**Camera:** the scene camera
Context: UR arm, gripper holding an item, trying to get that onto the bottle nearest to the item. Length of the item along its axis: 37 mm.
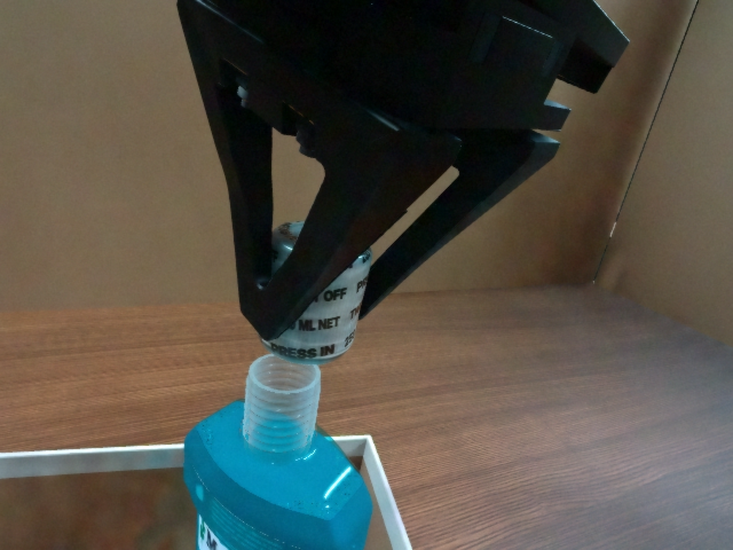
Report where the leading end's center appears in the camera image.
[303, 338]

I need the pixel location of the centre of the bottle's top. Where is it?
[285, 371]

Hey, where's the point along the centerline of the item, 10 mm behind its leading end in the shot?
[308, 312]

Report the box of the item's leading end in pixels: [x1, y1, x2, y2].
[257, 314, 348, 367]

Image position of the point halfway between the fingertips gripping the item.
[307, 310]

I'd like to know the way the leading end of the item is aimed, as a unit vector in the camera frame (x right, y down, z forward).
[-0.23, 0.89, 0.39]

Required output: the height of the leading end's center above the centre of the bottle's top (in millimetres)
10.5

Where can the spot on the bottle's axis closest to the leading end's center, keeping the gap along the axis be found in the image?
[288, 344]

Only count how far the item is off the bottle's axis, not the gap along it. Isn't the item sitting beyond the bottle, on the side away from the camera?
Yes

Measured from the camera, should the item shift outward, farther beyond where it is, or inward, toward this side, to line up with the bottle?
Inward

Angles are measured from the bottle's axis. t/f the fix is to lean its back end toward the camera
false

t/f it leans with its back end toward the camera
true

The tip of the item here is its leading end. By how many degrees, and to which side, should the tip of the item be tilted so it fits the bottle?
3.7° to the right

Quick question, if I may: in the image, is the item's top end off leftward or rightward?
It is off 3.7° rightward.

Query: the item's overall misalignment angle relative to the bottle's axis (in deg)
4.8
